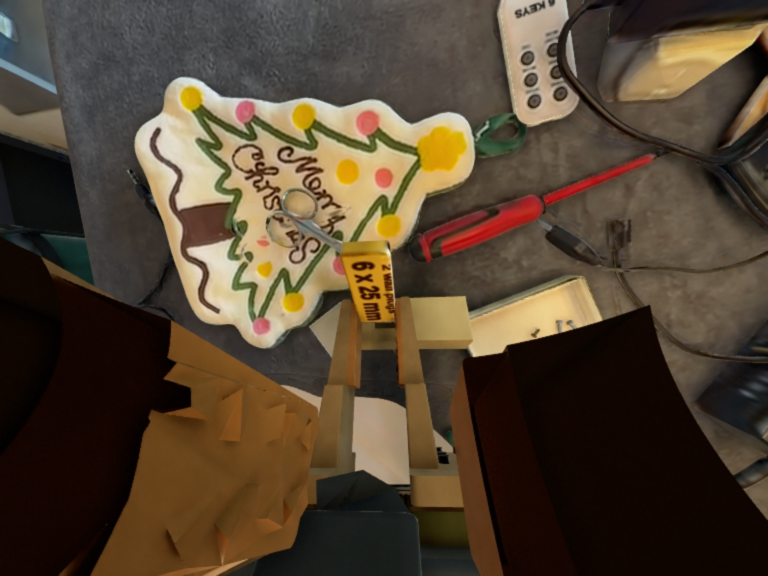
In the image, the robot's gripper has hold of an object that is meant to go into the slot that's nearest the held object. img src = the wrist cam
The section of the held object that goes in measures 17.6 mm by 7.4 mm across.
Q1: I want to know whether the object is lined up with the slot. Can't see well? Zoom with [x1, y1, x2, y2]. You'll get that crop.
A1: [340, 230, 480, 370]
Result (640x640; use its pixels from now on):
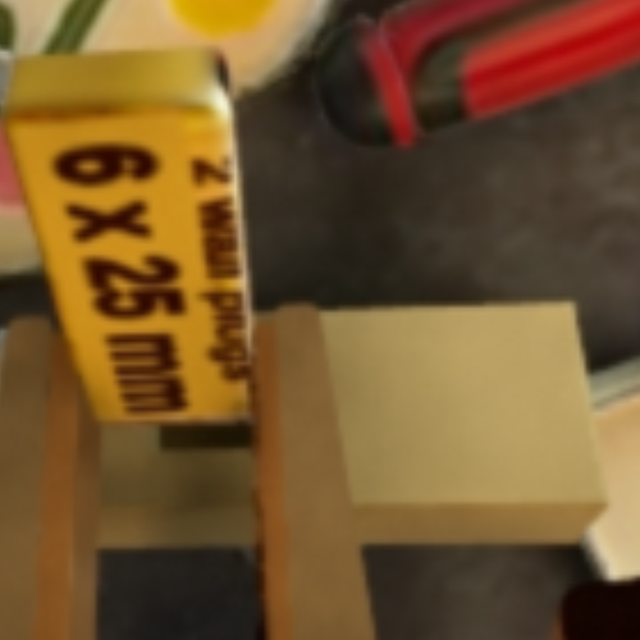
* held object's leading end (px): [174, 399]
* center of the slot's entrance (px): [228, 412]
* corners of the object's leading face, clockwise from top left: [94, 373], [258, 368], [258, 427], [88, 430]
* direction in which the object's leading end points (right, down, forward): [0.08, 0.67, 0.74]
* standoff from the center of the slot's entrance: 9.6 mm
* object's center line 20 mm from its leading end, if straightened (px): [147, 313]
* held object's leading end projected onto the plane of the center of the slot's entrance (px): [184, 431]

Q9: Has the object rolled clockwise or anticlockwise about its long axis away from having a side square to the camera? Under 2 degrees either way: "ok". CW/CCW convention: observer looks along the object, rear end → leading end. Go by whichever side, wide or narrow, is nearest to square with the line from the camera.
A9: clockwise

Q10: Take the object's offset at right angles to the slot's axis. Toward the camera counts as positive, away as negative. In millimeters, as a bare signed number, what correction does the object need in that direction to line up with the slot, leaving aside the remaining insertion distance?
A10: -0.9

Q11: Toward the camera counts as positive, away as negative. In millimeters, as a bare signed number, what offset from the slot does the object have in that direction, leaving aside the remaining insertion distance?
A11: 0.9

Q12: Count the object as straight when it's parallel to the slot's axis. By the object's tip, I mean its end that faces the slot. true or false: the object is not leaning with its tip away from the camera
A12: true

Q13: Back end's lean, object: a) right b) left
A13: a

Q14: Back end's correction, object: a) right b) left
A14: b
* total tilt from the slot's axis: 13 degrees
